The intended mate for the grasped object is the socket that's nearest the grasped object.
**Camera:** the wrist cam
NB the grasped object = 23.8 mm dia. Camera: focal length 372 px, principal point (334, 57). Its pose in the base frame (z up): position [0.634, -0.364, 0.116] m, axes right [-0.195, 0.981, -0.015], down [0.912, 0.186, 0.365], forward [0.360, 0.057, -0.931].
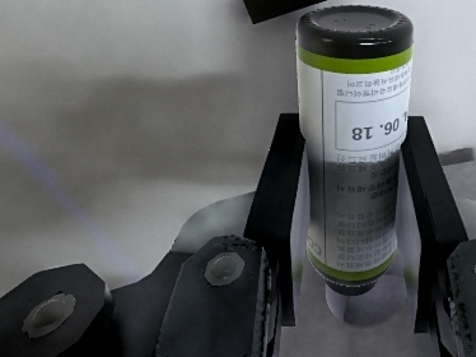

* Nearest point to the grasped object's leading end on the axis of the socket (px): (361, 265)

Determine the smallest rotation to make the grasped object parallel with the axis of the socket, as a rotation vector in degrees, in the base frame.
[0, -1, 19]
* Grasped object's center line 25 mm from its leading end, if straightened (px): (318, 197)
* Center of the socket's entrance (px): (367, 278)

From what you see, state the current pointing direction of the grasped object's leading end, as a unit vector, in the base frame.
[0.98, 0.20, -0.01]
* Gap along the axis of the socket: 5.3 mm
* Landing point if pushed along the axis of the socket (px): (356, 280)

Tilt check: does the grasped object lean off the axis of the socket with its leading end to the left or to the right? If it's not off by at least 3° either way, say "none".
Left

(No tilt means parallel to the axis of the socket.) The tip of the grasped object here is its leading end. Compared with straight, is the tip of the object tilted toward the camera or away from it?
The tip is tilted 7° away from the camera.

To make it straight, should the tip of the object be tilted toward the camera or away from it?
The tip should be tilted 7° toward the camera.
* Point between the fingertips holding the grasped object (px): (351, 146)
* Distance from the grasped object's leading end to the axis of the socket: 3.2 mm
